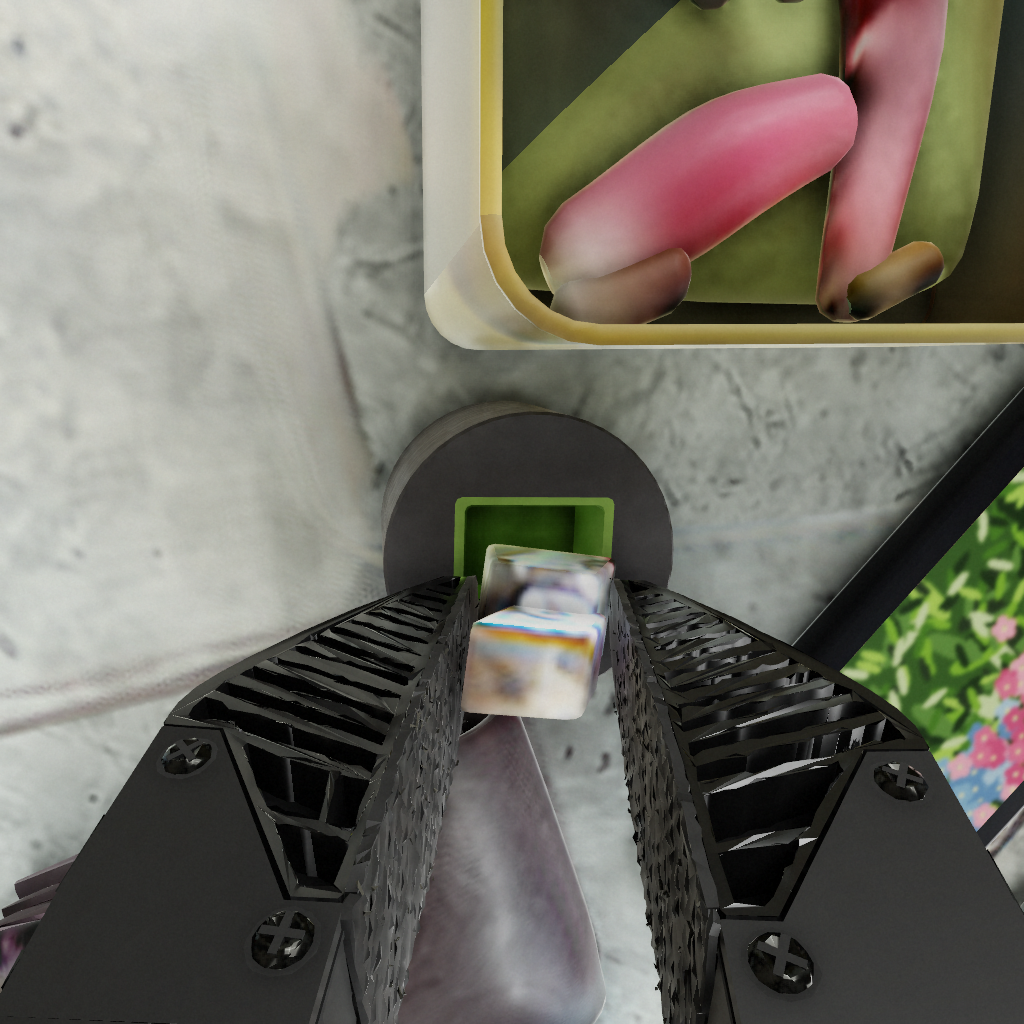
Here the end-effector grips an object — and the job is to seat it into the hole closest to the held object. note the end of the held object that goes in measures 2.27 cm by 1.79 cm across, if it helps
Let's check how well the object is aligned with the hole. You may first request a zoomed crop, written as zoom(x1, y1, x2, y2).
zoom(420, 410, 730, 720)
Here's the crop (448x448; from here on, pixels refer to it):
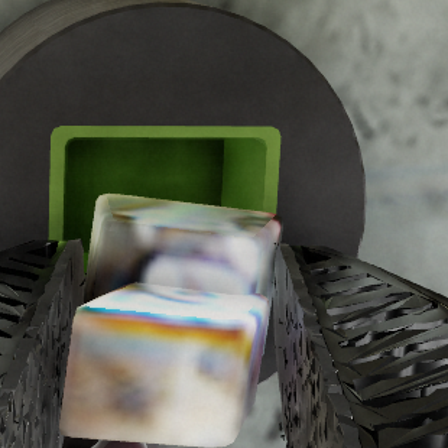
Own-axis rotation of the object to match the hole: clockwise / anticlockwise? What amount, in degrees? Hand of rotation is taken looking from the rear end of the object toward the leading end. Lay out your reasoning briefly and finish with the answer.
Across its leading end, its midline runs from (87, 264) to (270, 285)
Matched to the hole, that would run from (87, 274) to (271, 275)
So it's rolled about 6° clockwise
Final answer: anticlockwise, 6 degrees
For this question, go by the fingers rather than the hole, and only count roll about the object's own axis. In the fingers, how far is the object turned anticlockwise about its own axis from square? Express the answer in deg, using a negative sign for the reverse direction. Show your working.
Across its leading end, its midline runs from (87, 264) to (270, 285)
Square in the fingers, that would run from (87, 275) to (271, 274)
So it's rolled about 7° clockwise
Final answer: -7
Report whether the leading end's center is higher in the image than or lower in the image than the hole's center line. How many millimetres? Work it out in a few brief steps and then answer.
Leading end at (179, 274), hole at (164, 218)
Gap along the axis ≈ 4.8 mm
Pushed straight in, it lands at (171, 263)
Its miss has a component of 45.0 px toward the bottom of the picture
Scale that way ≈ 7.82 px/mm
Offset = 45.0 / 7.82 = 5.8 mm
Final answer: lower, 5.8 mm
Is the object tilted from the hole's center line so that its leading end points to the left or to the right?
right
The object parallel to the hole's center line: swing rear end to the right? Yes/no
yes
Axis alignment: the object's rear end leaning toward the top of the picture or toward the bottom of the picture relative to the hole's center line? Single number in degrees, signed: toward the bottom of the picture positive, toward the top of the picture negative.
-5
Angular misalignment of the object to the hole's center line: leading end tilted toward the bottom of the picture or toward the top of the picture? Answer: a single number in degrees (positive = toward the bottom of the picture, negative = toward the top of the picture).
5
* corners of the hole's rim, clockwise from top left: (65, 137), (267, 137), (258, 294), (61, 299)
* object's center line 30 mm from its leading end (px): (222, 348)
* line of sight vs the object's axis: 15 degrees
